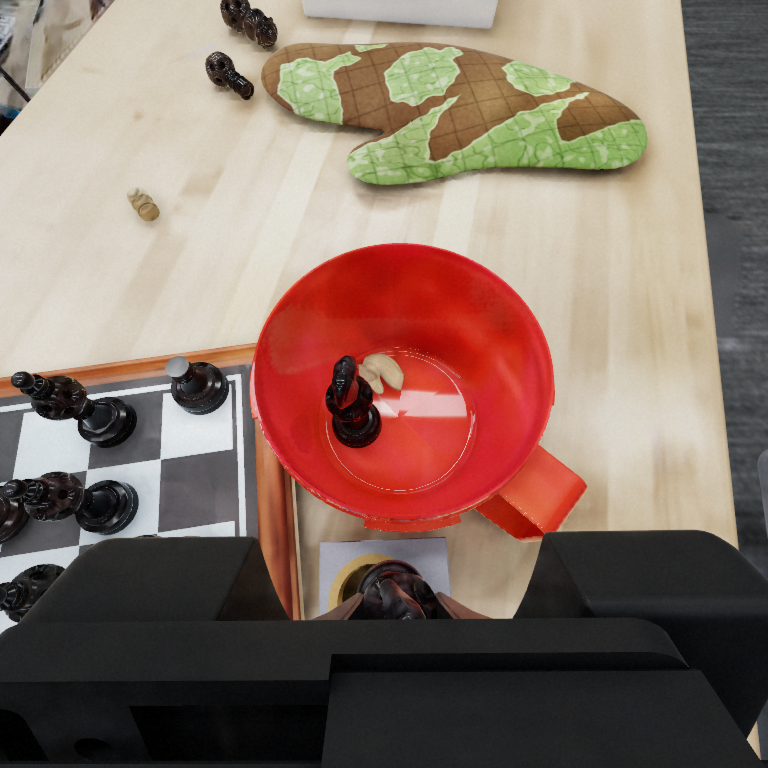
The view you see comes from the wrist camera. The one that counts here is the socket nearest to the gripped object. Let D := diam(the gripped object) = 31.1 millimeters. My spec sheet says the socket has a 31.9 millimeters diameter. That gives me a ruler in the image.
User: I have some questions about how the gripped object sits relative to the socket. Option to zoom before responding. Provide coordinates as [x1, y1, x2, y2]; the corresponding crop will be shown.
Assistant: [300, 490, 520, 710]
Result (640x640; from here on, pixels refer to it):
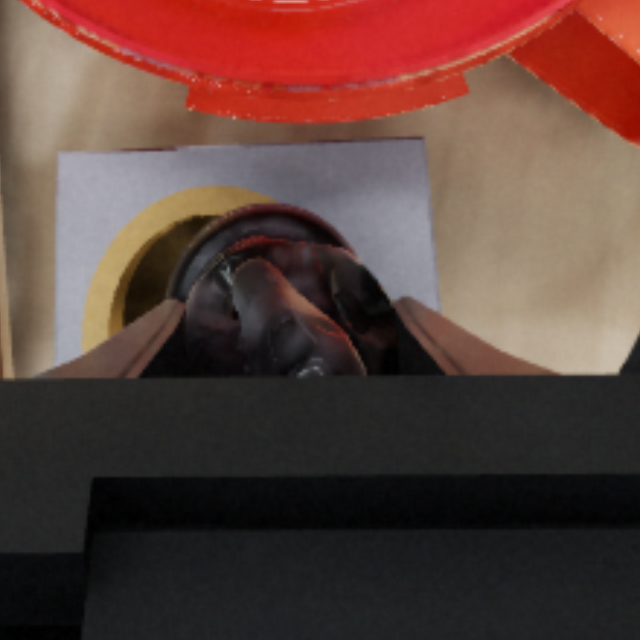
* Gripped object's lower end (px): (269, 317)
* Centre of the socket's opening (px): (215, 328)
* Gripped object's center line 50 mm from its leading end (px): (288, 362)
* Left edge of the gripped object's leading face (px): (163, 317)
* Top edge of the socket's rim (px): (216, 212)
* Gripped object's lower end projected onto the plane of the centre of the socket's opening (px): (268, 315)
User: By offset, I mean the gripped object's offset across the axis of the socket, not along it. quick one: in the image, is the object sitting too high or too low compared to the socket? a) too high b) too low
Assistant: a
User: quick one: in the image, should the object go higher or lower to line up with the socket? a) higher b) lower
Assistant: b
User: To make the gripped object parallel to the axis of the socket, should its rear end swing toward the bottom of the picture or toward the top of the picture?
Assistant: Up
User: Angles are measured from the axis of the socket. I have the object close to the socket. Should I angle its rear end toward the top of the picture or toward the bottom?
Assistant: Top
